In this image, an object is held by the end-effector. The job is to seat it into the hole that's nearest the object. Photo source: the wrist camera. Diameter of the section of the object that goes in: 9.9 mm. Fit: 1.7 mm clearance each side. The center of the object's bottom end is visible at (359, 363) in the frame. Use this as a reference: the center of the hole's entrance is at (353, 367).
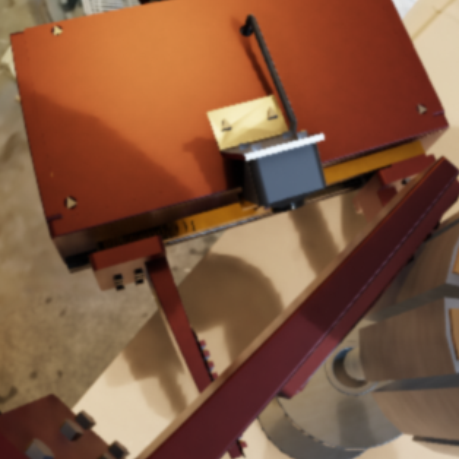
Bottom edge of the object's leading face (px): (357, 379)
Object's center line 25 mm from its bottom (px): (385, 359)
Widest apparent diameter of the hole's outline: 42 px
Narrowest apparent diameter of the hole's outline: 38 px
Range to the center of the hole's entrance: 23.0 cm
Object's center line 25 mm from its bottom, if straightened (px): (379, 342)
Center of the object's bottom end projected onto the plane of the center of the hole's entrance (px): (345, 378)
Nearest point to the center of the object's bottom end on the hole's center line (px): (367, 352)

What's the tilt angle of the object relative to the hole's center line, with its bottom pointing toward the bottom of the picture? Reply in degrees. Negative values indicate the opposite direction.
-10

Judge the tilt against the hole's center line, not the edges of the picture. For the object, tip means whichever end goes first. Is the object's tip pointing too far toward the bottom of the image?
No

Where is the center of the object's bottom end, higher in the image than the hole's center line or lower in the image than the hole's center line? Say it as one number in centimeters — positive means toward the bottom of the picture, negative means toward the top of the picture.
0.4

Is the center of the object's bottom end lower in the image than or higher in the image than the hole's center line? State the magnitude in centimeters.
0.4 cm lower

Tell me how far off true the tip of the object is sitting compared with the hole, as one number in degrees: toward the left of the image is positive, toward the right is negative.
4°
